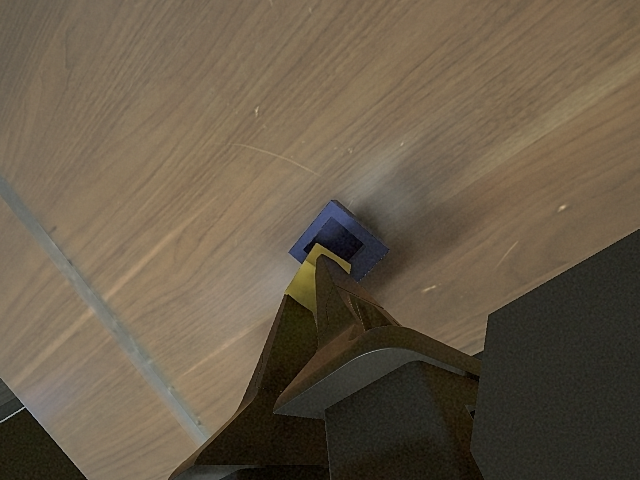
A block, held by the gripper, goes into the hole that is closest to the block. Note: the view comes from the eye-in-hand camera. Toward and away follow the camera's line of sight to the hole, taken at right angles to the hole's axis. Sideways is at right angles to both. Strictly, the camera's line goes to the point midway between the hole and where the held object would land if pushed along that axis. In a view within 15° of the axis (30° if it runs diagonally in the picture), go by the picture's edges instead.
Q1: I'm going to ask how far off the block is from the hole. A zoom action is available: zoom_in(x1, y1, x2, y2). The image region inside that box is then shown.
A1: zoom_in(240, 160, 420, 340)
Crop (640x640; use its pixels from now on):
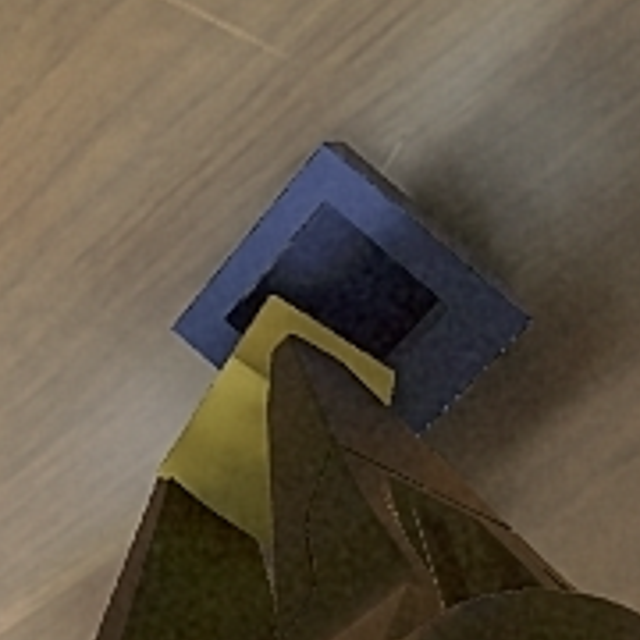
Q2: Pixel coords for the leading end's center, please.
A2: (298, 384)
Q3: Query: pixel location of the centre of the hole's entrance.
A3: (334, 313)
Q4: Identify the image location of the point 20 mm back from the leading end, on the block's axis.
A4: (269, 447)
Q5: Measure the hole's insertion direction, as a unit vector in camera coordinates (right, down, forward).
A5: [0.18, -0.19, 0.97]
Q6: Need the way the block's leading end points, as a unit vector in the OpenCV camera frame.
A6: [0.23, -0.35, 0.91]
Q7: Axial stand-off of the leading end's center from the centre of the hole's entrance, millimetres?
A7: Can't tell exactly from nearly end-on: roughly 0 to 6 mm. A side view would settle it.
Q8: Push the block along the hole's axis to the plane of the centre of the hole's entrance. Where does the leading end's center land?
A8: (300, 379)
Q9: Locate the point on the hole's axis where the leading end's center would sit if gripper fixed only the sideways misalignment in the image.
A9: (332, 317)
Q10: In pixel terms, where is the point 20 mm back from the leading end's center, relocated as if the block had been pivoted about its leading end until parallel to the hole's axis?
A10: (276, 427)
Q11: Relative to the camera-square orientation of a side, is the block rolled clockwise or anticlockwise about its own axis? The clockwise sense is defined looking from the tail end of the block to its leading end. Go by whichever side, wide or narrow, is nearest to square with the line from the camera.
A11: Clockwise
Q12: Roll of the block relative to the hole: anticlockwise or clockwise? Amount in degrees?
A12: Anticlockwise, 7°
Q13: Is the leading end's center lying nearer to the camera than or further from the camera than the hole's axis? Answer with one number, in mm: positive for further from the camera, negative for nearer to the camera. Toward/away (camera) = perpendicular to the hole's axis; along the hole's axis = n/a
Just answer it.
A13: 13
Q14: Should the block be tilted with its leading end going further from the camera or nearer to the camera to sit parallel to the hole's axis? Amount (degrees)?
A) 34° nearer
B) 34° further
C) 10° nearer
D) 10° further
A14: D
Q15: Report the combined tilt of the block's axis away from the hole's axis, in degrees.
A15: 10°
